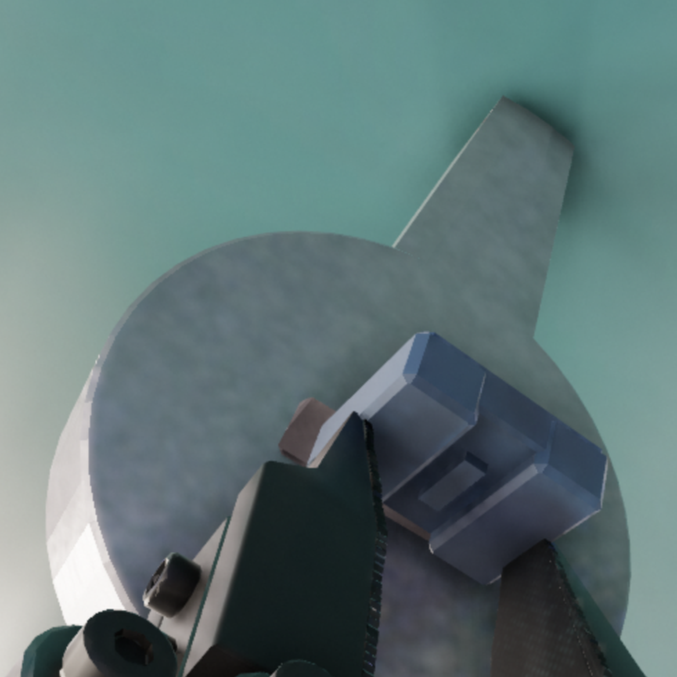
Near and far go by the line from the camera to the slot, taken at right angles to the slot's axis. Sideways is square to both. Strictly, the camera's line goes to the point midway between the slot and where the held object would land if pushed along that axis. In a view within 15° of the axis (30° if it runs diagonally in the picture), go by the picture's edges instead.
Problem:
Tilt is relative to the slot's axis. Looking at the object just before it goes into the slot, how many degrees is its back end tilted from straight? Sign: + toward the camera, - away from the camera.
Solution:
-8.6°
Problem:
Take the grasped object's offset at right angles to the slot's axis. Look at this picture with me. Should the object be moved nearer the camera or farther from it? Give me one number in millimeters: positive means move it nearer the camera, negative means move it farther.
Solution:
-3 mm
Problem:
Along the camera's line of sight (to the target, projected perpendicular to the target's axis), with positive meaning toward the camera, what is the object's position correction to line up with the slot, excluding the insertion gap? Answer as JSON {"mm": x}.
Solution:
{"mm": -3}
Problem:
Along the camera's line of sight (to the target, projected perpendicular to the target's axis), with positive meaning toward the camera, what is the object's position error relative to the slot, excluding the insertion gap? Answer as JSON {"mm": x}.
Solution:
{"mm": 3}
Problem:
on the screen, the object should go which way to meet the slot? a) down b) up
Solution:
b
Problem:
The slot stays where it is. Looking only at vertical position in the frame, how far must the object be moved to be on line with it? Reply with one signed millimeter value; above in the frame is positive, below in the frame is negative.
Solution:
+4 mm
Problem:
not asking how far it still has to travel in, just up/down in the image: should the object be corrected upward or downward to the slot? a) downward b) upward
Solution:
b
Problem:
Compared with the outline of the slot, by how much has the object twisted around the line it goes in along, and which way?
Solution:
Anticlockwise, 1.9°.
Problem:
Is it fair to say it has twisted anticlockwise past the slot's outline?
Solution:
Yes
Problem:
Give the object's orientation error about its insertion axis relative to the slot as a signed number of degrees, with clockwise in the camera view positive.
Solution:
-1.9°
